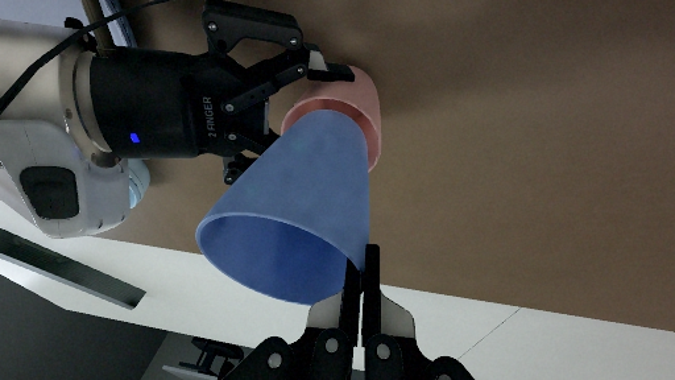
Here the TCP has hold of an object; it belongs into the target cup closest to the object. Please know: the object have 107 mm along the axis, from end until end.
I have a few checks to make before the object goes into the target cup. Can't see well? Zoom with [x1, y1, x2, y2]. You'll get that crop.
[220, 30, 480, 290]
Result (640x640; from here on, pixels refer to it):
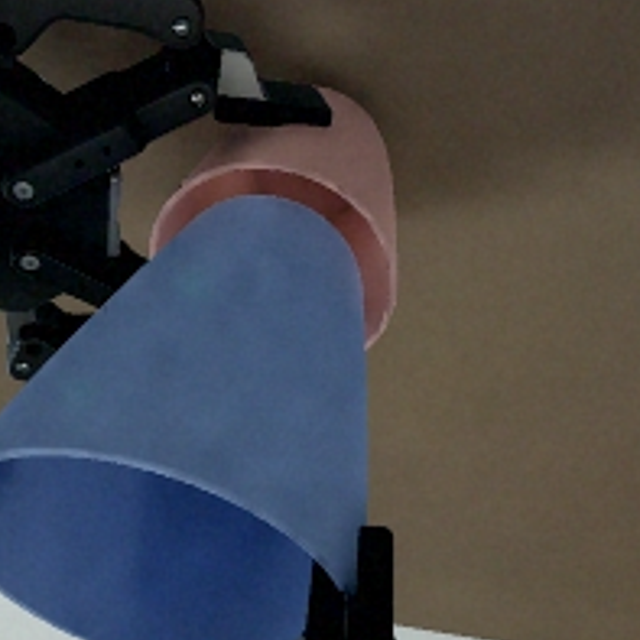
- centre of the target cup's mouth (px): (270, 283)
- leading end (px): (271, 275)
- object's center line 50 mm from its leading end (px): (226, 387)
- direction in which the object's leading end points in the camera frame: [0.21, -0.70, 0.69]
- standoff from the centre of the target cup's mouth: 2 mm
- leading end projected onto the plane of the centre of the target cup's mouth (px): (272, 271)
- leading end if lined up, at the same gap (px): (269, 287)
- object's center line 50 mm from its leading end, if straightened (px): (233, 384)
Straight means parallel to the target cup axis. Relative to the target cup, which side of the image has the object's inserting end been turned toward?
Right
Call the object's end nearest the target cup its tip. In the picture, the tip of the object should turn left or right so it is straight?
left
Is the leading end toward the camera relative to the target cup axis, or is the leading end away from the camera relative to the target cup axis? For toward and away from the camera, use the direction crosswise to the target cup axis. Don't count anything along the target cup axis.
toward
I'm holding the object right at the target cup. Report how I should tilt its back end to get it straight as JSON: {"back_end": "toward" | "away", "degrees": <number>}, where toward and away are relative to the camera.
{"back_end": "toward", "degrees": 2}
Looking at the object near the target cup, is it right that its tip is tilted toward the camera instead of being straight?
Yes
